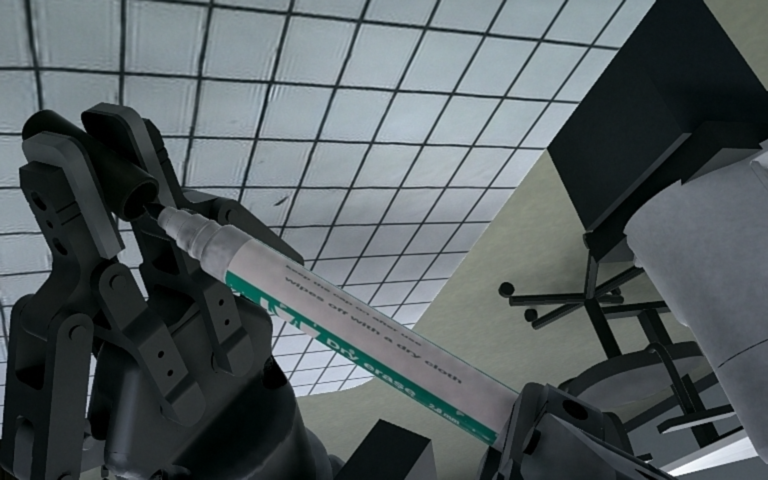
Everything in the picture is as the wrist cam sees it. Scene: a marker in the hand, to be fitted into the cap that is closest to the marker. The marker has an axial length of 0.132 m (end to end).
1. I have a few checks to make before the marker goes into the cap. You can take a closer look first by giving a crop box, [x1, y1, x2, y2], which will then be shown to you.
[80, 130, 230, 280]
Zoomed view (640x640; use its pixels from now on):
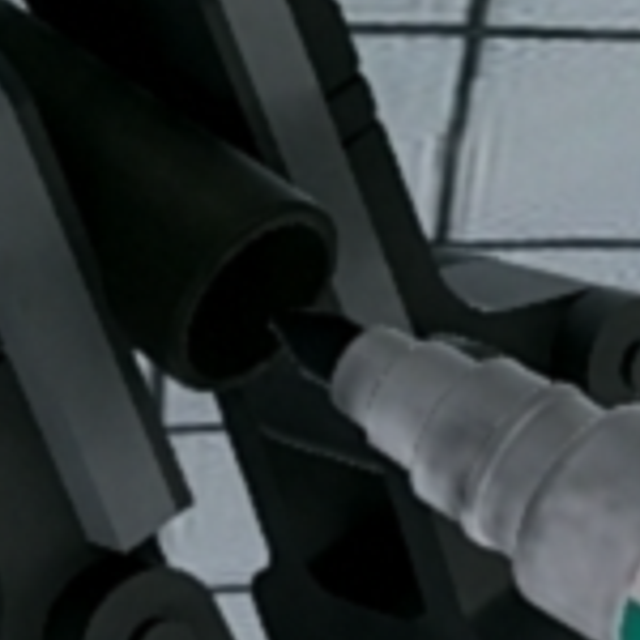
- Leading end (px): (276, 315)
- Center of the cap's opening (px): (259, 301)
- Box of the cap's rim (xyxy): [188, 223, 327, 377]
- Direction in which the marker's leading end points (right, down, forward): [-0.85, -0.48, 0.22]
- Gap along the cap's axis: 1 mm
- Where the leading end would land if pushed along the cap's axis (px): (267, 309)
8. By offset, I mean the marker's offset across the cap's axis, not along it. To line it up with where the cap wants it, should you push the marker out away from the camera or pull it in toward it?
Pull in
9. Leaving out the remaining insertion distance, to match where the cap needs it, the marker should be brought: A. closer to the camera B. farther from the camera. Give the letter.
A
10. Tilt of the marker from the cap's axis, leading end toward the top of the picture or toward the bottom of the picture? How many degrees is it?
4.3° down
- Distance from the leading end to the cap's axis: 2 mm
